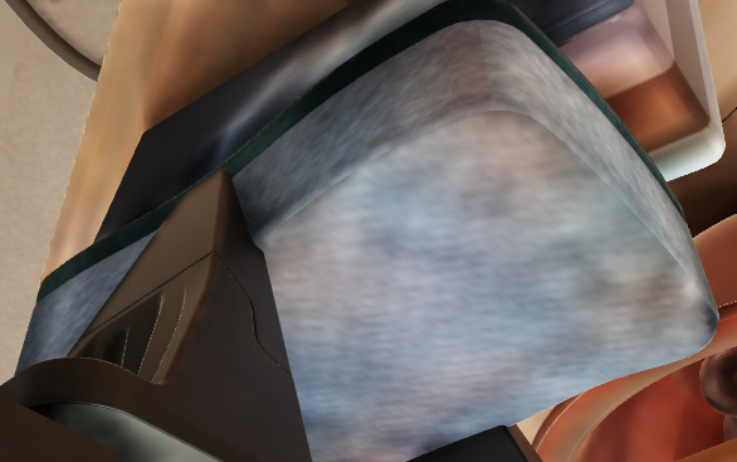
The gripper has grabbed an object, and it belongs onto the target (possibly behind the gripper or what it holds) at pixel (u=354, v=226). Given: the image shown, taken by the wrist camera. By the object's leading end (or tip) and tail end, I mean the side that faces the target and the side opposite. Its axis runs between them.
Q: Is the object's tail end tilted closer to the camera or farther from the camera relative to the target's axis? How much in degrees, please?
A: closer, 1.2°
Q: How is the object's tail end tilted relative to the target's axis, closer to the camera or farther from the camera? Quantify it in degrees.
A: closer, 1.2°
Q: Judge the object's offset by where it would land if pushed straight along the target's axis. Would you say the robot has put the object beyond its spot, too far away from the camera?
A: No
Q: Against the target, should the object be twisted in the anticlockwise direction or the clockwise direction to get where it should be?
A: clockwise
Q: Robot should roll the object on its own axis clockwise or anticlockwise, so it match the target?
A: clockwise
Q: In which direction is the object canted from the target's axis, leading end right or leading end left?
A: left
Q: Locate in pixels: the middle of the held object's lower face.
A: (344, 253)
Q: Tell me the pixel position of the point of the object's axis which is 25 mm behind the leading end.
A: (344, 365)
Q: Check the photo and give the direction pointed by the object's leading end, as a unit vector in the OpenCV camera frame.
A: [0.01, -0.74, 0.67]
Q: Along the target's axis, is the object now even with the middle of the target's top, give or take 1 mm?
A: no
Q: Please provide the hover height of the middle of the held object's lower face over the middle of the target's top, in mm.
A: 15 mm
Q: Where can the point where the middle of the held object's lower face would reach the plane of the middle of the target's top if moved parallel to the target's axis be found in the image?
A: (356, 195)
